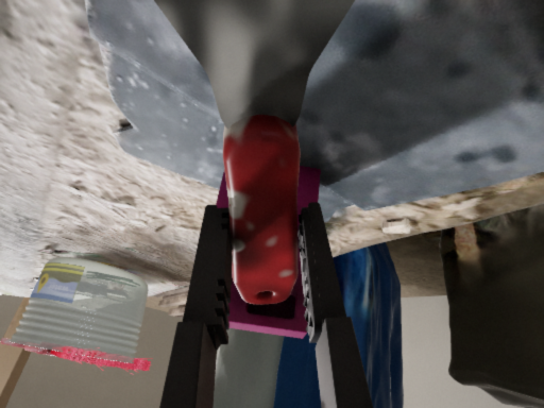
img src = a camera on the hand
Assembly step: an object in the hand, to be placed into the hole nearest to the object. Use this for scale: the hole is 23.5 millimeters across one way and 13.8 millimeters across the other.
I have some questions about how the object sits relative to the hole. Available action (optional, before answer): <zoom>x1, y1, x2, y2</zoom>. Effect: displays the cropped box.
<zoom>140, 180, 310, 350</zoom>
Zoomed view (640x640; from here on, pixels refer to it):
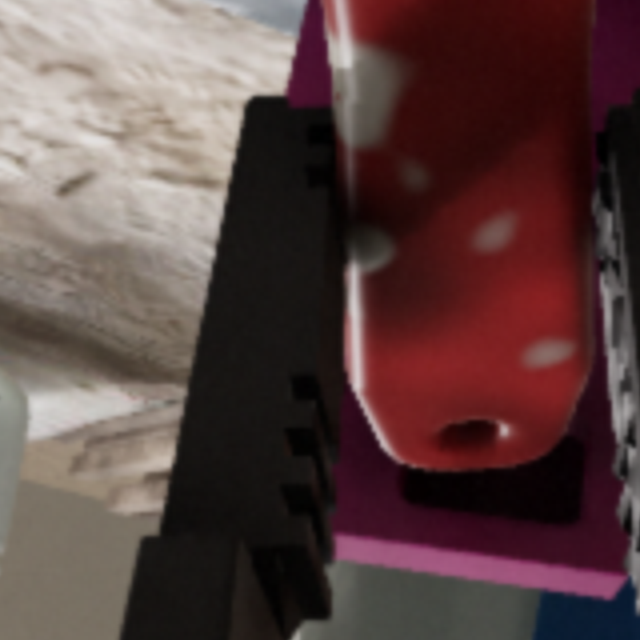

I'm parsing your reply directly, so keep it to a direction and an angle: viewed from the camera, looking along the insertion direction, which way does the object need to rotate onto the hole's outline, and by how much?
clockwise 11°

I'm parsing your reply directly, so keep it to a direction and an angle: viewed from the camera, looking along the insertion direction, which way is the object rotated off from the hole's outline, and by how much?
counterclockwise 11°

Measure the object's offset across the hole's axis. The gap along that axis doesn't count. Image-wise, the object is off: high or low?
High

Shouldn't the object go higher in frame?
No

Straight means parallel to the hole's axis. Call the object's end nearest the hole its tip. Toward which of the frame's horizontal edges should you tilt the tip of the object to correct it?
Toward the top edge
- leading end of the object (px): (471, 423)
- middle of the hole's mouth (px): (495, 458)
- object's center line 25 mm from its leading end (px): (468, 333)
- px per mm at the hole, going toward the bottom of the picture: 8.1

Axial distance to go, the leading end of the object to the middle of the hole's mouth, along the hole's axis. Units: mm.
Hard to tell when looking along the axis: probably 0 to 17 mm. A look from the side would settle it.
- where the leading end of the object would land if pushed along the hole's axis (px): (471, 432)
